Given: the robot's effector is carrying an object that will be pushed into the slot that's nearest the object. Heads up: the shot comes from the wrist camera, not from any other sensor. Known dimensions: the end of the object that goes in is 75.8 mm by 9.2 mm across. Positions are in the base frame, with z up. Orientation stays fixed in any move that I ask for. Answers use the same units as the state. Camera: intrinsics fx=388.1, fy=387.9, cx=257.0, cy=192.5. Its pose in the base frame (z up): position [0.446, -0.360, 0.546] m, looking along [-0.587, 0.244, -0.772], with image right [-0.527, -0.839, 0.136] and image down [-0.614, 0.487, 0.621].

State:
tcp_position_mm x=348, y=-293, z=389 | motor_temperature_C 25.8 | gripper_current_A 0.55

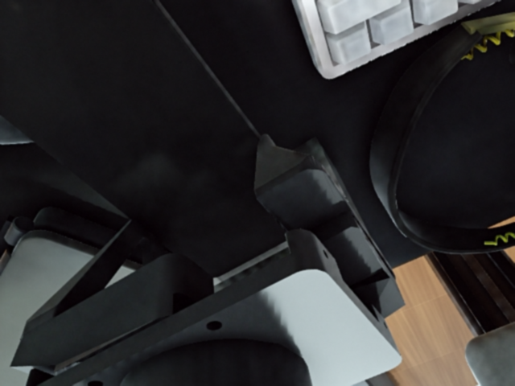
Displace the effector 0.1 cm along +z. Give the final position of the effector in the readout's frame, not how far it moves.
x=348, y=-293, z=390

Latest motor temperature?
25.8 C
